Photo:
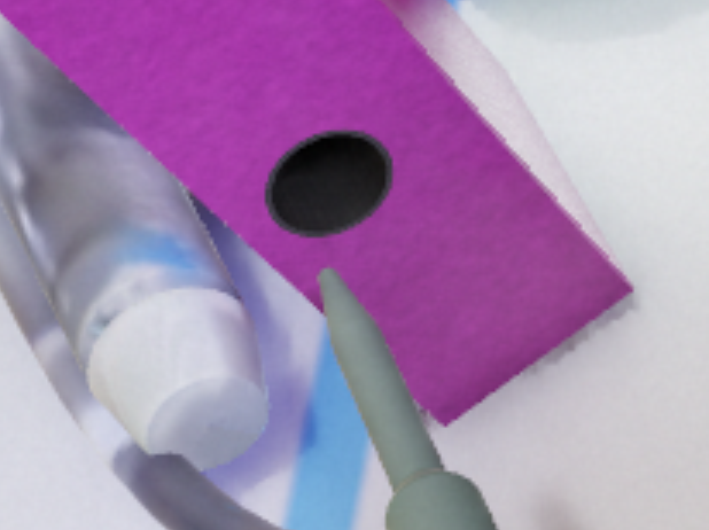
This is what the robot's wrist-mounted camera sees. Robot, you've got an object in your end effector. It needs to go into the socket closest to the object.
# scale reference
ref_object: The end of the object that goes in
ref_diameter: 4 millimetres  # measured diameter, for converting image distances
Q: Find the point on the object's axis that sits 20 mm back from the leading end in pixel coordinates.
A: (403, 444)

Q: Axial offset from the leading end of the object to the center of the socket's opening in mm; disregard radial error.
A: 12.1 mm

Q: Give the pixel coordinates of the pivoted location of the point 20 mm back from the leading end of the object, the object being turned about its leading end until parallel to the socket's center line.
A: (412, 446)

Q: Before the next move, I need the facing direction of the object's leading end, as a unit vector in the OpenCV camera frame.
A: [-0.36, -0.72, 0.59]

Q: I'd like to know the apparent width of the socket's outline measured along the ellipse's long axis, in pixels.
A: 120 px

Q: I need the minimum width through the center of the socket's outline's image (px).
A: 90 px

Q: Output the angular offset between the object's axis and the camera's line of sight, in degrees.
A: 43°

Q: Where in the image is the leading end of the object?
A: (326, 272)

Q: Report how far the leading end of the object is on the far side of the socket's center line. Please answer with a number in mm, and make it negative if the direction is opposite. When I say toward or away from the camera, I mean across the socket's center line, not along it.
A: -3.1

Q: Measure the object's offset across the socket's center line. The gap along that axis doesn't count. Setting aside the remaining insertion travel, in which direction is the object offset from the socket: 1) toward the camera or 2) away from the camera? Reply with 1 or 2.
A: 1

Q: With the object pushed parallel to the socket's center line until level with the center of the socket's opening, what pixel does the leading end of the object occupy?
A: (278, 176)

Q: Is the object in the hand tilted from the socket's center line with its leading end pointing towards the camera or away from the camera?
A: away

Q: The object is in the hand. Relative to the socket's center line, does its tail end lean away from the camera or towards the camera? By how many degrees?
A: towards, 2°

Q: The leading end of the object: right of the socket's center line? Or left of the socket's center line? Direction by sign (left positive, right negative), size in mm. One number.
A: 3.4

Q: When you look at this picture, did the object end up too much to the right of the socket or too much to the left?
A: left

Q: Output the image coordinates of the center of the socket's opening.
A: (329, 184)
